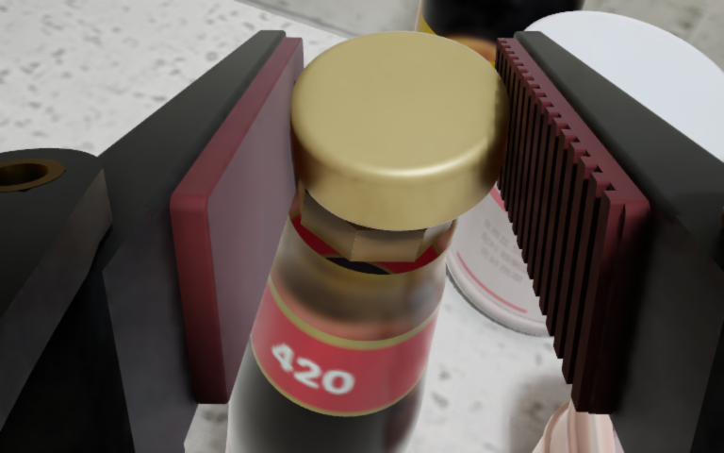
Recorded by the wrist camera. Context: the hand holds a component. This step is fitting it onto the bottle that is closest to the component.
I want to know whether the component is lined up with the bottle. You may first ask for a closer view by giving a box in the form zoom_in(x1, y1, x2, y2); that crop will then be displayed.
zoom_in(180, 0, 510, 330)
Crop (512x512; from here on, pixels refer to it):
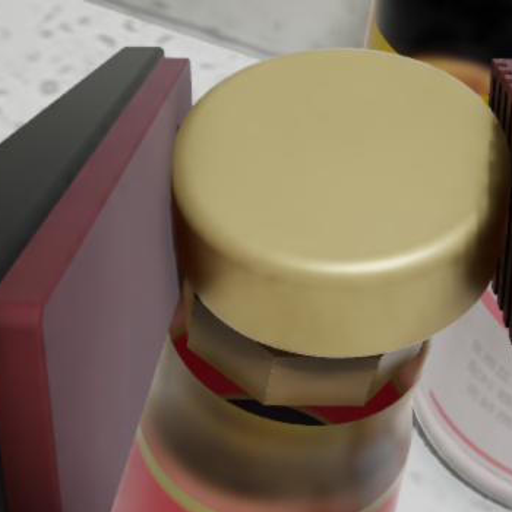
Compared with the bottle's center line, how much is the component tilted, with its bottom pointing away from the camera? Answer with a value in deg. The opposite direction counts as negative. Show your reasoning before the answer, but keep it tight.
Bottom at (338, 234)
10 mm back along its center line: (339, 161)
If it were straight, that would be at (357, 162)
The difference has a component of 2.7 px closer to the camera
At about 6.68 px/mm, that's 2.7 / 6.68 = 0.4 mm
Its back end leans asin(0.4 / 10) = 2° that way, so its bottom points farther from the camera
So: 2
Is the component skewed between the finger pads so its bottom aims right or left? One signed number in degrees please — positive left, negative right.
0
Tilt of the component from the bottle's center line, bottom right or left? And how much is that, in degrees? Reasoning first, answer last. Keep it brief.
Bottom at (338, 234)
10 mm back along its center line: (339, 161)
If it were straight, that would be at (357, 162)
The difference has a component of 17.1 px left
At about 10.27 px/mm, that's 17.1 / 10.27 = 1.7 mm
Its back end leans asin(1.7 / 10) = 10° that way, so its bottom points right
So: 10 degrees right
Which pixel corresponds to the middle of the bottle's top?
(313, 262)
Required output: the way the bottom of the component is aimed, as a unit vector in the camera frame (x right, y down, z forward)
[0.02, 0.63, 0.78]
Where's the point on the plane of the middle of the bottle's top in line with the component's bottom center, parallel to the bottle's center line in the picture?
(329, 265)
